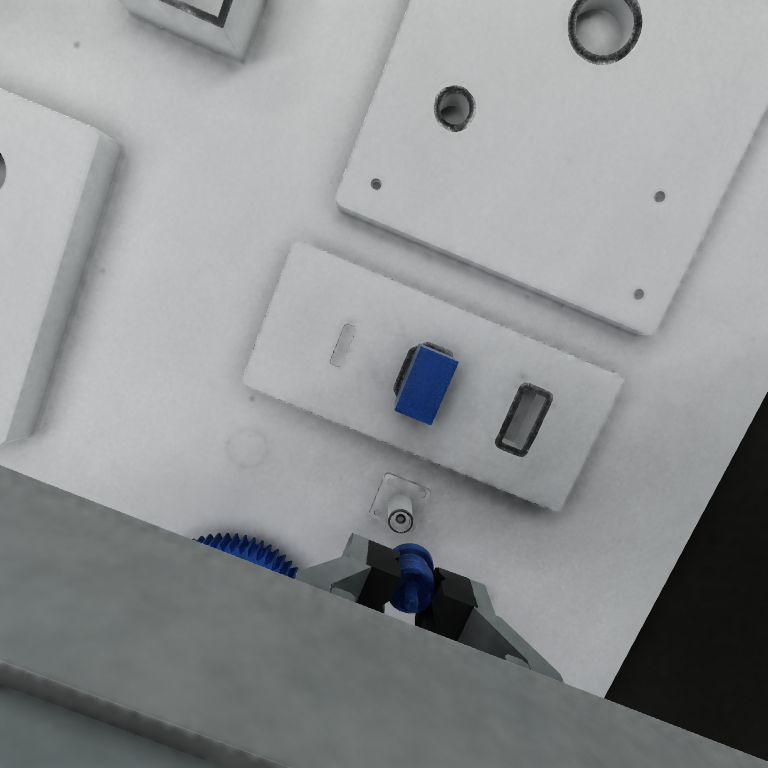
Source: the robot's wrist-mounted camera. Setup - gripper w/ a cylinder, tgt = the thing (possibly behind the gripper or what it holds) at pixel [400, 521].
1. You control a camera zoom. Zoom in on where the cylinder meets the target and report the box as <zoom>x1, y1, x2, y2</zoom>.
<zoom>310, 460, 480, 630</zoom>
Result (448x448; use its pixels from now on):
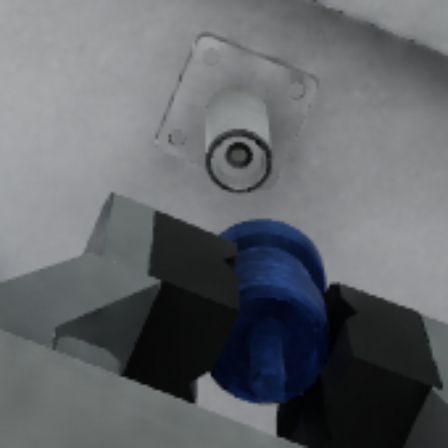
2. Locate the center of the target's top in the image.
[238, 163]
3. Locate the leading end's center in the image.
[261, 275]
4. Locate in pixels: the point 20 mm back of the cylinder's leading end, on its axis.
[268, 376]
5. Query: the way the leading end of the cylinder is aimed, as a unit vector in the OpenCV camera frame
[0.01, -0.15, 0.99]
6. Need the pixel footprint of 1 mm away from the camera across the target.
7.7
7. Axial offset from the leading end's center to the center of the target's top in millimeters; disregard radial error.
13 mm
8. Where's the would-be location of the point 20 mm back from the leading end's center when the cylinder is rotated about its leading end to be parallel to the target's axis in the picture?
[268, 376]
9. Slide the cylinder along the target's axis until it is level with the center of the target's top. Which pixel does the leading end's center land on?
[257, 220]
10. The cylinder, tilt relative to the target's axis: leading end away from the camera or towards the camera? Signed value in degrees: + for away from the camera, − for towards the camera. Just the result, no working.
0
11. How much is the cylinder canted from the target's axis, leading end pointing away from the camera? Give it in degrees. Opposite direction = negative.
0
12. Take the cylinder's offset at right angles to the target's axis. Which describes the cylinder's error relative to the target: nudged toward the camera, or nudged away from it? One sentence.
It's nudged away from the camera.
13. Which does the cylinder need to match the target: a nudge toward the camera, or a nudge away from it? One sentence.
It needs a nudge toward the camera.
